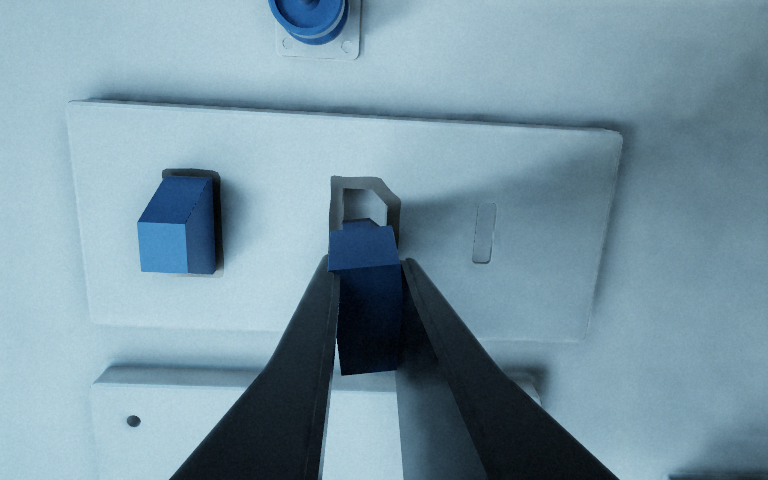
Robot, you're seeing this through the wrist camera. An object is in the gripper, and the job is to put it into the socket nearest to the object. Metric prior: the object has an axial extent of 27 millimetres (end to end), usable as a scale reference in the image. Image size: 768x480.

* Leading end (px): [364, 254]
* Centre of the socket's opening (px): [363, 230]
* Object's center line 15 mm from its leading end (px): [366, 288]
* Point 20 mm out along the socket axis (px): [363, 259]
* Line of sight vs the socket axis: 16°
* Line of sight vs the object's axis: 26°
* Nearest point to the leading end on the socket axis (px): [363, 235]
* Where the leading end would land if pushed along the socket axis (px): [364, 248]
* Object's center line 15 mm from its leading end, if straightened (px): [363, 279]
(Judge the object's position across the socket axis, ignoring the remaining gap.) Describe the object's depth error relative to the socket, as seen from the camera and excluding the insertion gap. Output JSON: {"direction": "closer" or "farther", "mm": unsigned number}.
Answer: {"direction": "farther", "mm": 4.2}
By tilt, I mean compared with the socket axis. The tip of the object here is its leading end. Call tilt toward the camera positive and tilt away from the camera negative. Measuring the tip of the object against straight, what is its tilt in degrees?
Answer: +7°
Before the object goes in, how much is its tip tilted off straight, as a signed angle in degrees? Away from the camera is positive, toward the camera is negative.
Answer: -7°
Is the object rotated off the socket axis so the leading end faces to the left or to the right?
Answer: Left
